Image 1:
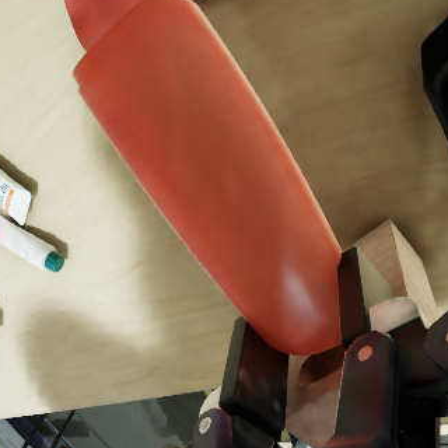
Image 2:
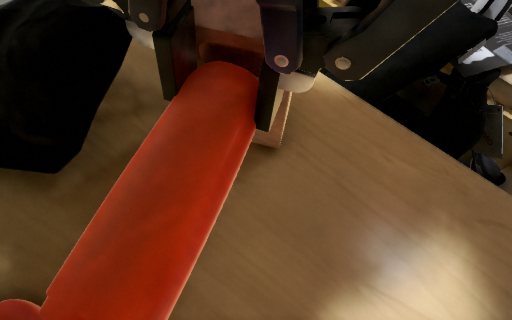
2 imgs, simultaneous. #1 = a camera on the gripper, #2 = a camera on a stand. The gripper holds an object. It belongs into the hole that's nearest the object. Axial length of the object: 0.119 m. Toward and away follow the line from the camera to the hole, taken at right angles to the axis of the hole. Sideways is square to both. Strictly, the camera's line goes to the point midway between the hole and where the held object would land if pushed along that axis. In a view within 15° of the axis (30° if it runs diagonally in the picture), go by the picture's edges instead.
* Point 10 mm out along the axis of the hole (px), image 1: (317, 333)
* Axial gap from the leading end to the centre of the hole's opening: 2.4 mm
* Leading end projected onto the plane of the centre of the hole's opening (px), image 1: (334, 348)
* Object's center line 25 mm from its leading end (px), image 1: (290, 283)
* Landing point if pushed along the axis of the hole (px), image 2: (240, 66)
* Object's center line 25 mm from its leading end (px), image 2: (213, 116)
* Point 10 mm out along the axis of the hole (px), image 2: (231, 78)

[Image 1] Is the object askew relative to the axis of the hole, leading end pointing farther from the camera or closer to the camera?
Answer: Farther
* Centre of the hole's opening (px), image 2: (237, 60)
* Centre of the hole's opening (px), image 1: (337, 352)

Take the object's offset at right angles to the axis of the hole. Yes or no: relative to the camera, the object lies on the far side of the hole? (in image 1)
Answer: Yes

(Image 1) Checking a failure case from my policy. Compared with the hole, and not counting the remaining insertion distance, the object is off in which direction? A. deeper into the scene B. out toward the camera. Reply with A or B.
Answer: A
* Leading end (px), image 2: (239, 70)
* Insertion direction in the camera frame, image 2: [0.24, -0.89, 0.38]
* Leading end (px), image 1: (329, 343)
